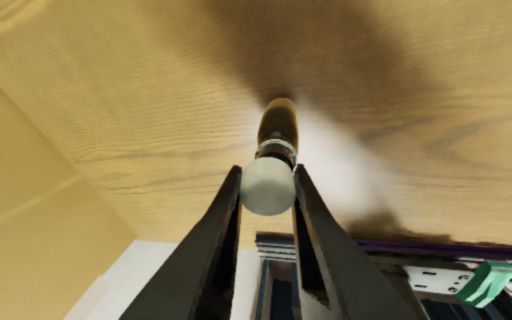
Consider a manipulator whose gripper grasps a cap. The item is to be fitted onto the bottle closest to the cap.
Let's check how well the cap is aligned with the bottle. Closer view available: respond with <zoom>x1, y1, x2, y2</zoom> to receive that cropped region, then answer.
<zoom>220, 130, 320, 230</zoom>
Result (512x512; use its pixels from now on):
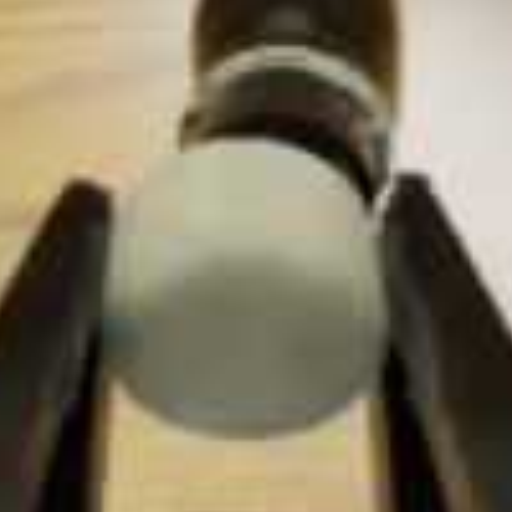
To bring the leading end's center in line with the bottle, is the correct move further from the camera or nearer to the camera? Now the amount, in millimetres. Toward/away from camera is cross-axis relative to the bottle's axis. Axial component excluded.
0.9 mm nearer
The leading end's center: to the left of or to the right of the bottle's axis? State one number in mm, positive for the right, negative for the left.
-2.7
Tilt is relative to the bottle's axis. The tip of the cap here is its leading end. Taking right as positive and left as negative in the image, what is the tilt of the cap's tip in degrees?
-8°
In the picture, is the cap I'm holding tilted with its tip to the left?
Yes
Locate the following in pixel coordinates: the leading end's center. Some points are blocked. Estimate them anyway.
(241, 247)
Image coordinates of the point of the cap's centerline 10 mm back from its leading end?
(242, 309)
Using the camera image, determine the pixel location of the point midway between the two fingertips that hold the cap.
(239, 201)
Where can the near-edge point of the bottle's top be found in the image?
(291, 117)
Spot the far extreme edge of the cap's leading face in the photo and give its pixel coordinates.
(224, 339)
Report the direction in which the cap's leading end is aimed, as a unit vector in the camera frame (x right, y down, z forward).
[0.05, -0.54, 0.84]
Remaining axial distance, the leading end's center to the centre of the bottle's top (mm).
8.6 mm
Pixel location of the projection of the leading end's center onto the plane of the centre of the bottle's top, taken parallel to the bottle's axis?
(250, 204)
